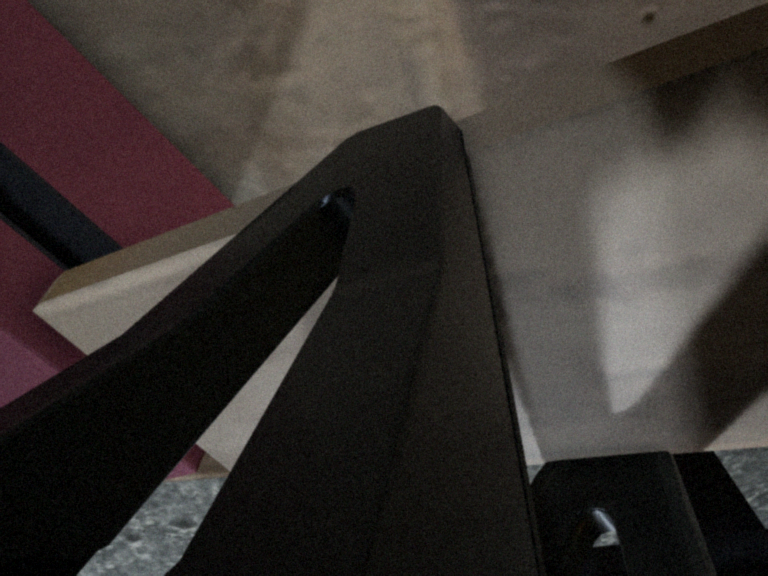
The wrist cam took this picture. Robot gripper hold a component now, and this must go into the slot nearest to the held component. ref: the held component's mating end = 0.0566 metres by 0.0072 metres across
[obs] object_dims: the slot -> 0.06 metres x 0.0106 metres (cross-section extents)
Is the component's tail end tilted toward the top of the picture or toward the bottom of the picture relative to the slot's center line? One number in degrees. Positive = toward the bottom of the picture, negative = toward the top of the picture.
5

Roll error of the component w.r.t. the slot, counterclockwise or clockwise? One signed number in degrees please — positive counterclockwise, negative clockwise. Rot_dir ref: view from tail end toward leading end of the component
0

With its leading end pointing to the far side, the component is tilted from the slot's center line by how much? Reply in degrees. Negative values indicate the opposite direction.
0

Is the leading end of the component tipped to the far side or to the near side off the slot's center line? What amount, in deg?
0°

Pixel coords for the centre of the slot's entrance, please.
(85, 250)

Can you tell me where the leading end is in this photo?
(158, 391)

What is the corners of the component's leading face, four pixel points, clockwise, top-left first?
(52, 278), (259, 456), (247, 487), (29, 310)

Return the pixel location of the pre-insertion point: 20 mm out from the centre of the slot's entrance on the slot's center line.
(147, 215)

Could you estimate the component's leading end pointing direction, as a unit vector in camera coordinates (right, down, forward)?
[-0.80, 0.20, 0.56]

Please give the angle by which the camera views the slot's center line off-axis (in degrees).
37

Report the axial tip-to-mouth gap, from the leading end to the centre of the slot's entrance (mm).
7

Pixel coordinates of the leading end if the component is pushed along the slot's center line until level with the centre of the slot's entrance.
(135, 399)

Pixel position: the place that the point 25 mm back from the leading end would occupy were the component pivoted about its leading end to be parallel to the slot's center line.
(249, 360)
